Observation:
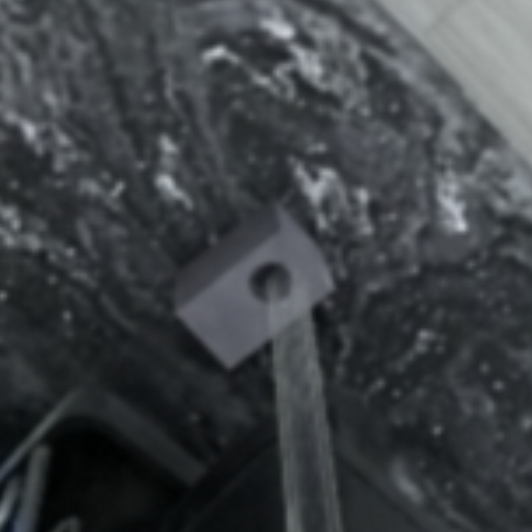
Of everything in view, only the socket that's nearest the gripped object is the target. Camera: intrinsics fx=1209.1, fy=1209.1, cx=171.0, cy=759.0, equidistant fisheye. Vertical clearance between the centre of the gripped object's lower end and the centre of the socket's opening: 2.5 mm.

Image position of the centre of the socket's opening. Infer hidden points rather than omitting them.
(271, 283)
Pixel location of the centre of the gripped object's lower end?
(286, 283)
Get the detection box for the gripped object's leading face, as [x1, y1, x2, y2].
[267, 266, 305, 300]
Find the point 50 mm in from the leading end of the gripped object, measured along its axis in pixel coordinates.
(298, 380)
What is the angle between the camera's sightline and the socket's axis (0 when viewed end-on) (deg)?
19°
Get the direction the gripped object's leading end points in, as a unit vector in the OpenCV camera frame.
[0.03, -0.75, 0.66]
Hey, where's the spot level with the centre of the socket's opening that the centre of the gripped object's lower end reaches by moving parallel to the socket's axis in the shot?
(286, 280)
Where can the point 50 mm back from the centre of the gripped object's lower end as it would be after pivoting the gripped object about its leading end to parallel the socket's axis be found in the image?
(300, 357)
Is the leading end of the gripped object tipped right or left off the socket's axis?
Right
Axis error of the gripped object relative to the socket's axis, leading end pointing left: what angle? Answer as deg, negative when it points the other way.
-2
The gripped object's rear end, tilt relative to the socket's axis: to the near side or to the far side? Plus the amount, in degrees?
Far side, 6°
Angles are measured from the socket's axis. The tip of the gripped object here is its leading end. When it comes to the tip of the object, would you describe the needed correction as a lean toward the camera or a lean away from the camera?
Away
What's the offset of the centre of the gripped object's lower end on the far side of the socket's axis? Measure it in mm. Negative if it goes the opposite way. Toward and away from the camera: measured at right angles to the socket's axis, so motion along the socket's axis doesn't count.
-0.1
